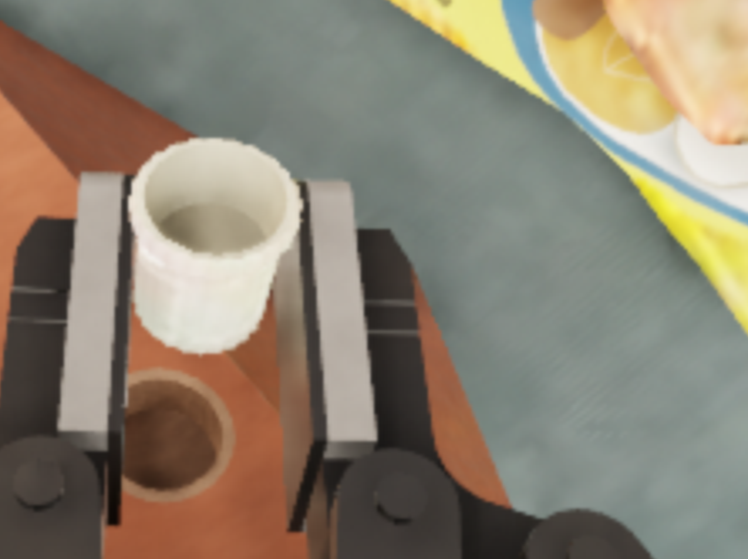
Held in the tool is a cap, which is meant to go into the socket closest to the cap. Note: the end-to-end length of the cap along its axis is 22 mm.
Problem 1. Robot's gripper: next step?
Swing the cap's tail end 9° closer to the camera, pivoting on its leading end. Shift the cap 3.0 mm left and 4.2 mm closer to the camera. Then push it straight in.
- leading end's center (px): (197, 307)
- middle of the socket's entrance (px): (161, 433)
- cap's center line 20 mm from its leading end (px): (208, 206)
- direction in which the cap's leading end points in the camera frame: [-0.03, 0.58, 0.82]
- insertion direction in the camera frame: [-0.02, 0.44, 0.90]
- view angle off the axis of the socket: 21°
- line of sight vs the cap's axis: 36°
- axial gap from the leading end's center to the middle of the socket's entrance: 34.9 mm
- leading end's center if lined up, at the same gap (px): (171, 334)
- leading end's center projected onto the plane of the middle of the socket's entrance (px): (184, 410)
